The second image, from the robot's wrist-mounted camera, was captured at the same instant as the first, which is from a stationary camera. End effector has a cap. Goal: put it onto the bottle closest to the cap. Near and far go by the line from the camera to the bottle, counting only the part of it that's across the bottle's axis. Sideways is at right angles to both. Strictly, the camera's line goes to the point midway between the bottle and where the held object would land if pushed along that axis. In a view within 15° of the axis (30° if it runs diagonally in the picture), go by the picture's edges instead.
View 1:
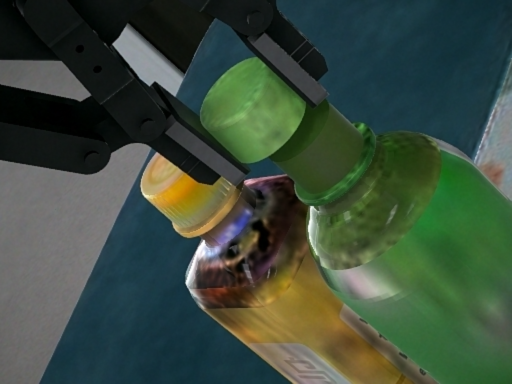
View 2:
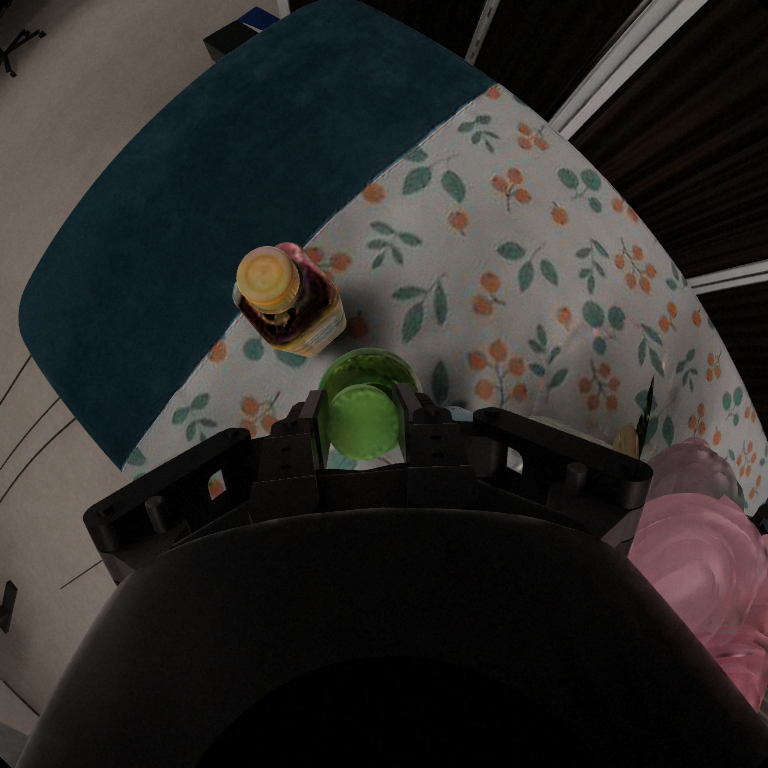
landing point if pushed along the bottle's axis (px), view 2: (361, 415)
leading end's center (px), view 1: (269, 126)
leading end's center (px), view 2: (361, 418)
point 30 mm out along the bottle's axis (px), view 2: (375, 422)
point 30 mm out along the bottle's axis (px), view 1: (234, 70)
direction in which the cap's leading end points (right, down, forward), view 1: [0.63, 0.59, 0.50]
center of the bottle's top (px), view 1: (297, 129)
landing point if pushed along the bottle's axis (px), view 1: (286, 142)
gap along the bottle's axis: 8.2 mm
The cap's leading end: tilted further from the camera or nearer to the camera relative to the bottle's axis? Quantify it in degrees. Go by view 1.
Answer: further, 1 deg
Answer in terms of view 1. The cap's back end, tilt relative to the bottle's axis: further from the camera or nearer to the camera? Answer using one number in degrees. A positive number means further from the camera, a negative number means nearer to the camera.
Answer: -1
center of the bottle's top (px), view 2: (373, 412)
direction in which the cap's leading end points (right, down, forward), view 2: [-0.09, -0.06, 0.99]
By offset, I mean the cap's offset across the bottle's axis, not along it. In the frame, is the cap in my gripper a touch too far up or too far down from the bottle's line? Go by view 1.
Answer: down
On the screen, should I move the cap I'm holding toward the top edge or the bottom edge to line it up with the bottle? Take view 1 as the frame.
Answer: top
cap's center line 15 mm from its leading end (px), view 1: (239, 97)
